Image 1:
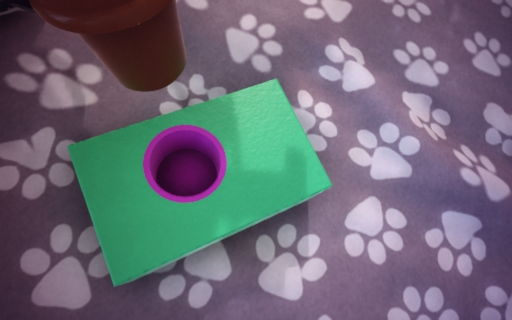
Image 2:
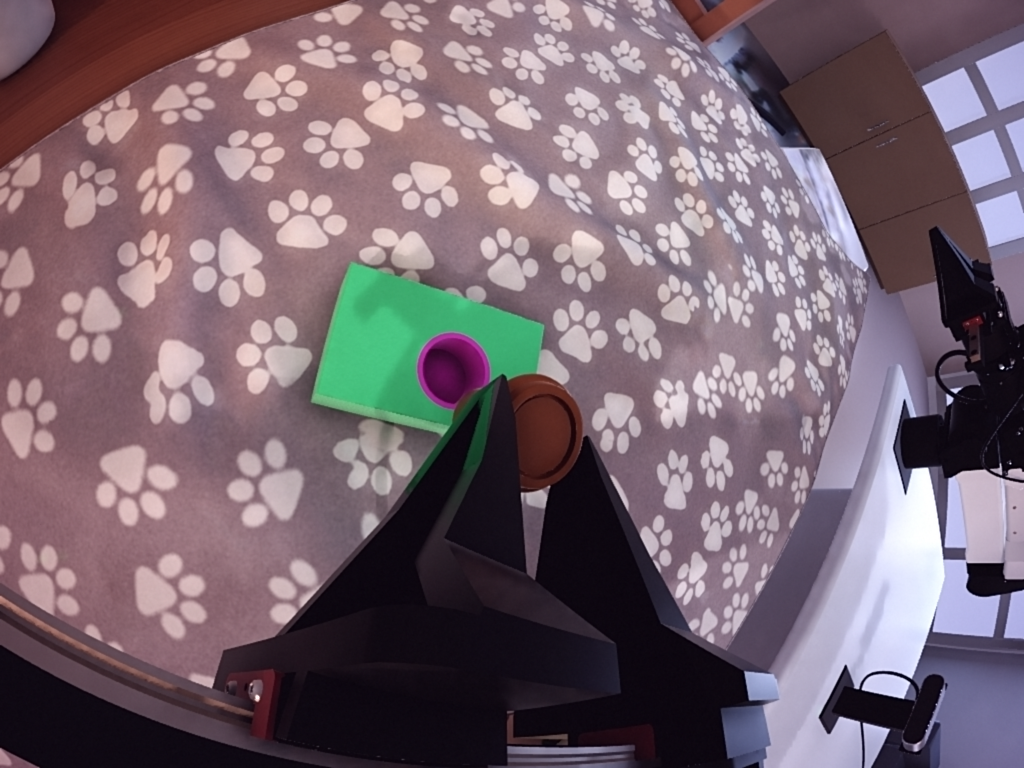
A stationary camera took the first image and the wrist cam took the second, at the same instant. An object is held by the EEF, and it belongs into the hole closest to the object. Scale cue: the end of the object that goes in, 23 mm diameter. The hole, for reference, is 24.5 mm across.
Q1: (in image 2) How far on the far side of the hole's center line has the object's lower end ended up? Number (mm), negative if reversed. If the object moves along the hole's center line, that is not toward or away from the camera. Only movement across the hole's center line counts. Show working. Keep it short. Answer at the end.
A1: Image 2: leading end at (479, 420), hole at (454, 370)
Image 1: leading end at (151, 64), hole at (185, 162)
Let g be the gap along the axis, d the offset away from image 2's camera, and s the offset downward in image 2
s ≈ 18.2 mm
In image 2 it looks 0.5 mm out along the axis: 0.38 g + 0.92 d - 0.12 s = 0.5
In image 1 it looks 27.6 mm out along the axis: 0.3 g - 0.69 d + 0.66 s = 27.6
Solving: g = 30.1 mm, d = -9.5 mm
Final answer: -9.5

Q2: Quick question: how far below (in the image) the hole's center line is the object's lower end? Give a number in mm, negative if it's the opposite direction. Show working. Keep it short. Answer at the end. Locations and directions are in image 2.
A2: Leading end at (479, 420), hole at (454, 370)
Gap along the axis ≈ 30.1 mm
Pushed straight in, it lands at (446, 426)
Its miss has a component of 50.3 px toward the bottom of the picture
Scale that way ≈ 2.77 px/mm
Offset = 50.3 / 2.77 = 18.2 mm
Final answer: 18.2

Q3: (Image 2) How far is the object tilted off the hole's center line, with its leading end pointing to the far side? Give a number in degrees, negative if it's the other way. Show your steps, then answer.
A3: Leading end at (479, 420)
30 mm back along its center line: (538, 435)
If it were straight, that would be at (528, 411)
The difference has a component of 3.5 px to the far side
At about 3.54 px/mm, that's 3.5 / 3.54 = 1.0 mm
Its back end leans asin(1.0 / 30) = 2° that way, so its leading end points to the near side
Final answer: -2

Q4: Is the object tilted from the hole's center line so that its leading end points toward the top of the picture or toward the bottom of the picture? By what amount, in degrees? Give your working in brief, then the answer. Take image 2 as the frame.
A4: Leading end at (479, 420)
30 mm back along its center line: (538, 435)
If it were straight, that would be at (528, 411)
The difference has a component of 26.3 px toward the bottom of the picture
At about 4.03 px/mm, that's 26.3 / 4.03 = 6.5 mm
Its back end leans asin(6.5 / 30) = 13° that way, so its leading end points toward the top of the picture
Final answer: Up, 13°
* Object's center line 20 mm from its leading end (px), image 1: (121, 2)
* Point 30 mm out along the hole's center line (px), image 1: (182, 128)
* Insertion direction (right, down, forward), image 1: [-0.18, 0.31, 0.94]
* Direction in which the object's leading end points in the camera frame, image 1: [0.02, 0.40, 0.92]
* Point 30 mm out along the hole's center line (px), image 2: (488, 354)
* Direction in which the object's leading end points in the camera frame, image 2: [-0.54, -0.06, 0.84]
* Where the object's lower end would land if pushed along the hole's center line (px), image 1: (162, 113)
